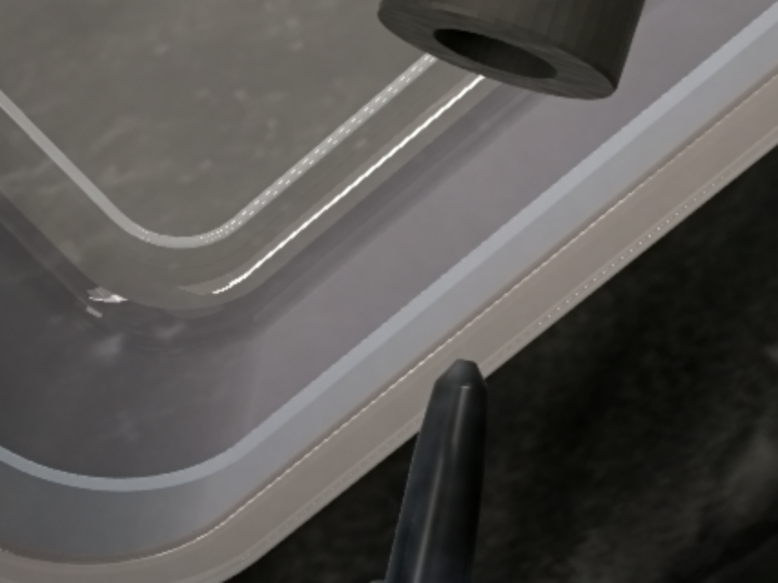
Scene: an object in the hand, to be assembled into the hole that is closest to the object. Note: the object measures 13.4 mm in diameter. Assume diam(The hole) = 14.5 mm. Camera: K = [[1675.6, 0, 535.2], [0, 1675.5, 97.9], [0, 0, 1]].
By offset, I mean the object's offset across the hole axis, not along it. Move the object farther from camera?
Yes

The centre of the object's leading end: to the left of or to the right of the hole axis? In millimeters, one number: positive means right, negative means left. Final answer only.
7.3

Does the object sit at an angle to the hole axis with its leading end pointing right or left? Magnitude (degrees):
Left, 9°

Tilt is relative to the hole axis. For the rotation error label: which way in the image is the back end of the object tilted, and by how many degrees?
Right, 9°

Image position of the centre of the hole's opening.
(495, 54)

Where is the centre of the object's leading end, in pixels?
(466, 360)

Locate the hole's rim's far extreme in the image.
(491, 67)

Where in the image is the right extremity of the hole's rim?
(557, 75)

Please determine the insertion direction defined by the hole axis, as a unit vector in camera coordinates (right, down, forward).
[0.31, -0.93, 0.20]

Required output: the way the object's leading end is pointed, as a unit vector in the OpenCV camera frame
[0.16, -0.97, 0.20]

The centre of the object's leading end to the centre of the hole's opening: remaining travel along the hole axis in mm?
32.8 mm

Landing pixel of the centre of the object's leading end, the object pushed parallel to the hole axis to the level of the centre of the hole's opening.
(564, 60)

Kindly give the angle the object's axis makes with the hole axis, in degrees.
9°
